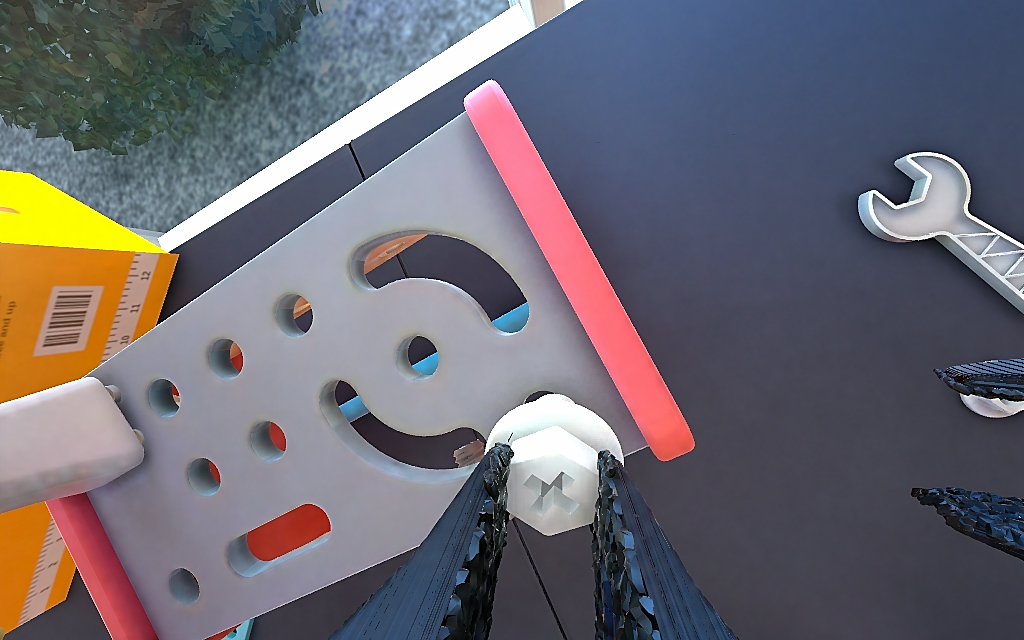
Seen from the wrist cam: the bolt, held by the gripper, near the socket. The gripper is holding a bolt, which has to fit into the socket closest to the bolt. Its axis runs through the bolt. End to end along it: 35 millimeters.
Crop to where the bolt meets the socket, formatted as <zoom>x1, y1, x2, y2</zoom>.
<zoom>450, 320, 670, 540</zoom>
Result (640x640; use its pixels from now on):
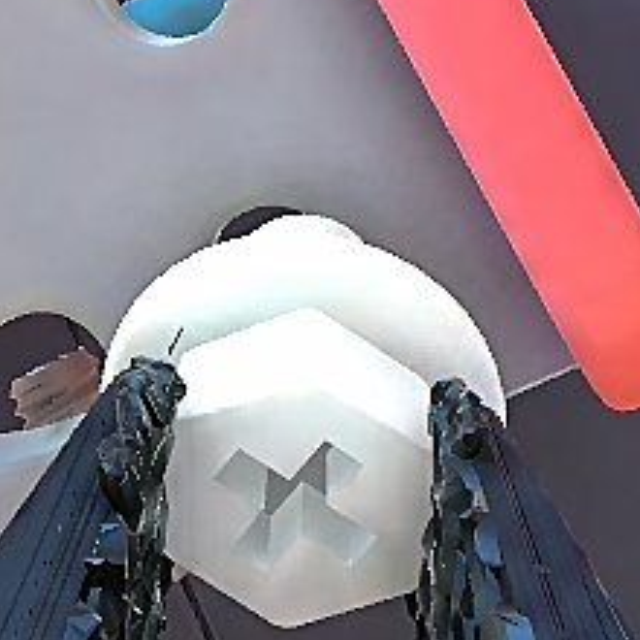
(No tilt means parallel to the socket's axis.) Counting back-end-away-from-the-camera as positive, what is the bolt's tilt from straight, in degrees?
11 degrees
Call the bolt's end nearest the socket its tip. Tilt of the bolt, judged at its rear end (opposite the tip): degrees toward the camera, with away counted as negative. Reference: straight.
-11°
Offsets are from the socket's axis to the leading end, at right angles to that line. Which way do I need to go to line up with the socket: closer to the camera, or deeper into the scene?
Deeper into the scene.
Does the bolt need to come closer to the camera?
No.
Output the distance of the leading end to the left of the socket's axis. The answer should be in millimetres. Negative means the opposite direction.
-3.1
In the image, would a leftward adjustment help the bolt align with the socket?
Yes
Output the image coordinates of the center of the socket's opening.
(274, 275)
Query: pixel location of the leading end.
(307, 267)
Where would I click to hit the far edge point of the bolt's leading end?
(288, 320)
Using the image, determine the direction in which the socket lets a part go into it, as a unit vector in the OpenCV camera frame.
[0.19, -0.06, 0.98]
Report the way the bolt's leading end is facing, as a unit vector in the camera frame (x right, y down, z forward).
[0.13, -0.28, 0.95]
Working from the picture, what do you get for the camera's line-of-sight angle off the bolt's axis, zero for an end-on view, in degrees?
30
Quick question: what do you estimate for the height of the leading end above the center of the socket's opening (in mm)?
4.6
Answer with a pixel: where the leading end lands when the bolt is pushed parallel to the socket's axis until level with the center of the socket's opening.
(310, 255)
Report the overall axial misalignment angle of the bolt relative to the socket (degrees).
13
